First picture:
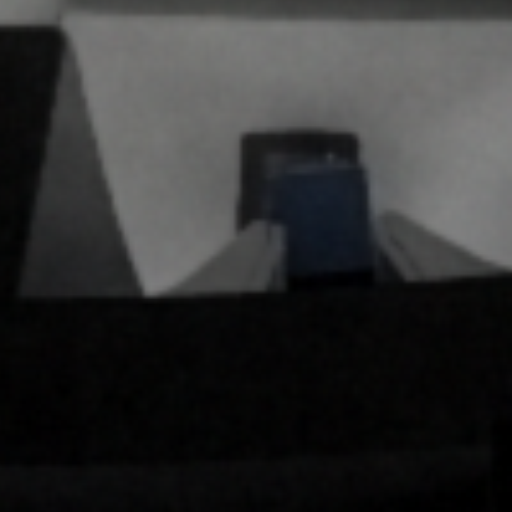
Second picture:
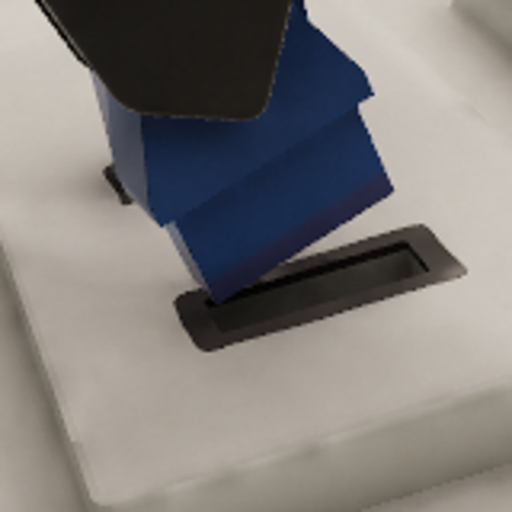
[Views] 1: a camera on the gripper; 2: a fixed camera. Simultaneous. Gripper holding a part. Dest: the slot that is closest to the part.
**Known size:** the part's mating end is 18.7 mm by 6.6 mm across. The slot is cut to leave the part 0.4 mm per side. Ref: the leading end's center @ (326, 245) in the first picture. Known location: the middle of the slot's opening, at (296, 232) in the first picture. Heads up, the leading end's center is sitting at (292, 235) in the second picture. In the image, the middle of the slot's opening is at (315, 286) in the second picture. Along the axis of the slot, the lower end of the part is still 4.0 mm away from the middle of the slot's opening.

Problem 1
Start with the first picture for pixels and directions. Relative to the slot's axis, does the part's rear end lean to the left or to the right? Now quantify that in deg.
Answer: 0°

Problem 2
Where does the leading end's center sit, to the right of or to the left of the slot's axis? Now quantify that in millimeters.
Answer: 3 mm right

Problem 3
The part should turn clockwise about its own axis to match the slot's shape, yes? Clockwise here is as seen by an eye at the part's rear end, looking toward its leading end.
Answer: Yes

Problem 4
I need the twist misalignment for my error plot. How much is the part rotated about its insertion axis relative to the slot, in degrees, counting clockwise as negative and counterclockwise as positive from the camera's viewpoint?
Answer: 8°

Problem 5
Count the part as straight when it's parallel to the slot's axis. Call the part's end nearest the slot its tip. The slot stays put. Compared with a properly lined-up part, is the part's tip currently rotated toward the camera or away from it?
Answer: The tip is rotated 13° away from the camera.

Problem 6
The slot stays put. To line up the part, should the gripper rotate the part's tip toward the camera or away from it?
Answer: Rotate the tip 13° toward the camera.

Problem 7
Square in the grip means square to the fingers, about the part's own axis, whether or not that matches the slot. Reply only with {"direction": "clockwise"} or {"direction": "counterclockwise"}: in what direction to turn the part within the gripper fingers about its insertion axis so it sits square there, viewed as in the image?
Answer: {"direction": "clockwise"}

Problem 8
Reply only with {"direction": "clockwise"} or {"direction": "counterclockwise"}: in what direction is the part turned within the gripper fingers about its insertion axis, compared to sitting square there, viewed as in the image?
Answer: {"direction": "counterclockwise"}
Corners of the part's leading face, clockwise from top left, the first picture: (283, 165), (347, 157), (368, 324), (304, 331)
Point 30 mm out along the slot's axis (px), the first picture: (309, 382)
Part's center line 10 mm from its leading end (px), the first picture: (328, 271)
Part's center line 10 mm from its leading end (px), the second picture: (246, 142)
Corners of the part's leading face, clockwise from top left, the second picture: (191, 278), (364, 168), (396, 191), (218, 304)
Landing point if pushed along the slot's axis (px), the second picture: (301, 275)
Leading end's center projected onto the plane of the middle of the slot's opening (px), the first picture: (324, 228)

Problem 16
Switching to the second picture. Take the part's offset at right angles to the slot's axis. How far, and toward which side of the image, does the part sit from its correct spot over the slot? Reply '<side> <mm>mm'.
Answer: left 1mm

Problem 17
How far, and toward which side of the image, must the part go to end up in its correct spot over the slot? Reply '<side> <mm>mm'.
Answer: right 1mm
